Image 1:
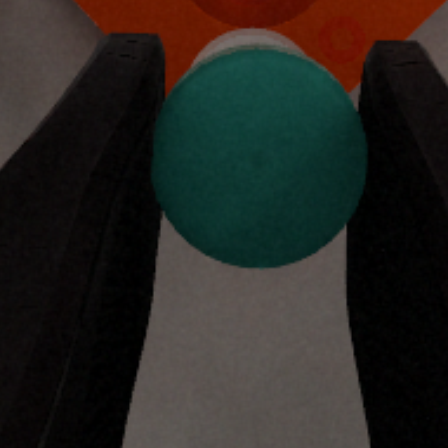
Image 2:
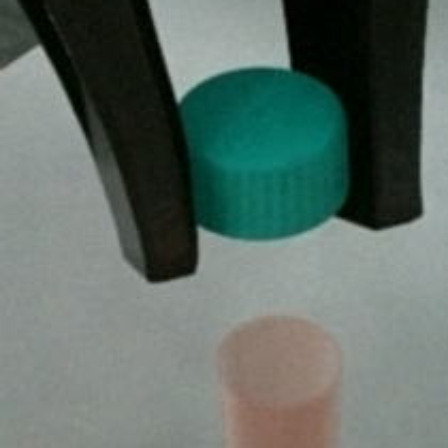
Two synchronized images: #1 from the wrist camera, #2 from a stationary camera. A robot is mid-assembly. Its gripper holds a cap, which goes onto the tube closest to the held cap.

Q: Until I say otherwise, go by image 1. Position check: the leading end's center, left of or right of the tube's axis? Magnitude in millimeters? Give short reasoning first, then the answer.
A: Leading end at (258, 149), tube at (252, 96)
Gap along the axis ≈ 26.8 mm
Pushed straight on, it lands at (253, 133)
Its miss has a component of 1.8 px right
Scale that way ≈ 8.08 px/mm
Offset = 1.8 / 8.08 = 0.2 mm
Final answer: Right, 0.2 mm
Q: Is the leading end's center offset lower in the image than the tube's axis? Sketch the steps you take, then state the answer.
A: Leading end at (258, 149), tube at (252, 96)
Gap along the axis ≈ 26.8 mm
Pushed straight on, it lands at (253, 133)
Its miss has a component of 37.3 px down in the image
Scale that way ≈ 8.14 px/mm
Offset = 37.3 / 8.14 = 4.6 mm
Final answer: Yes
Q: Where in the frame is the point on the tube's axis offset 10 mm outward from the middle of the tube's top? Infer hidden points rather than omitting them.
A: (253, 98)
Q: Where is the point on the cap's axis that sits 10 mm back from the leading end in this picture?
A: (259, 159)
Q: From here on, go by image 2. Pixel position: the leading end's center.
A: (260, 184)
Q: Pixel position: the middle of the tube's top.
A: (279, 361)
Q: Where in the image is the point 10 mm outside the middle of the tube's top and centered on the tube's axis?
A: (277, 307)
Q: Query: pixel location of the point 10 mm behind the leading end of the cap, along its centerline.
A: (258, 117)
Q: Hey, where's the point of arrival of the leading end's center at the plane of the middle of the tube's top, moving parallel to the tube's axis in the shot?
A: (265, 337)
